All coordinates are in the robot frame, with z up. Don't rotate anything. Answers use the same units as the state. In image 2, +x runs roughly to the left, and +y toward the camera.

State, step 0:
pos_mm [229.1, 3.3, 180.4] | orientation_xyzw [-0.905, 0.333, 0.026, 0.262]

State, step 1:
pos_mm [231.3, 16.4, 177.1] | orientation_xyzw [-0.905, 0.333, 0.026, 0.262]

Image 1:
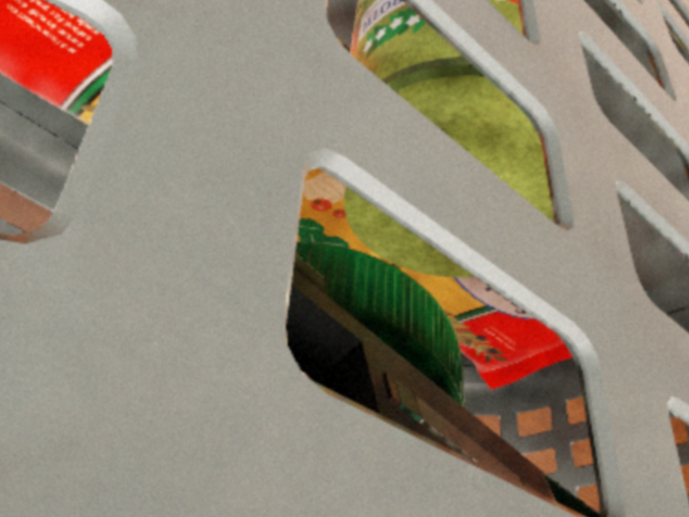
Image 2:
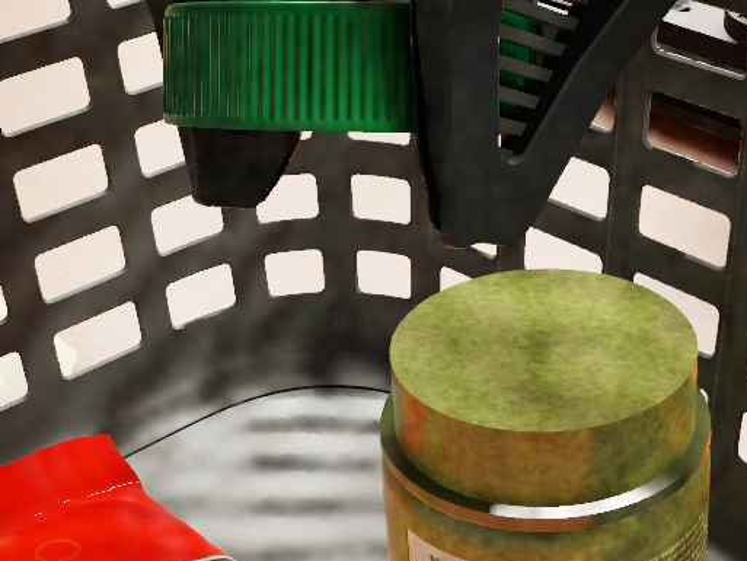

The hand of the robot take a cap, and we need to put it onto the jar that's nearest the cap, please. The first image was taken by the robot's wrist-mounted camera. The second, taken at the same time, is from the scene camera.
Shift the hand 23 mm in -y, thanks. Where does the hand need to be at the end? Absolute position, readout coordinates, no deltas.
[231.3, -6.6, 177.1]
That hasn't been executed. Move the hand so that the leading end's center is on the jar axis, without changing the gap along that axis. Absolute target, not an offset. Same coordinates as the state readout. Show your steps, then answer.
Now at [231.3, 16.4, 177.1]
Move by [-32.7, -4.3, 0.0]
x: 231.3 - 32.7 = 198.6
y: 16.4 - 4.3 = 12.1
z: 177.1 + 0.0 = 177.1
=> [198.6, 12.1, 177.1]
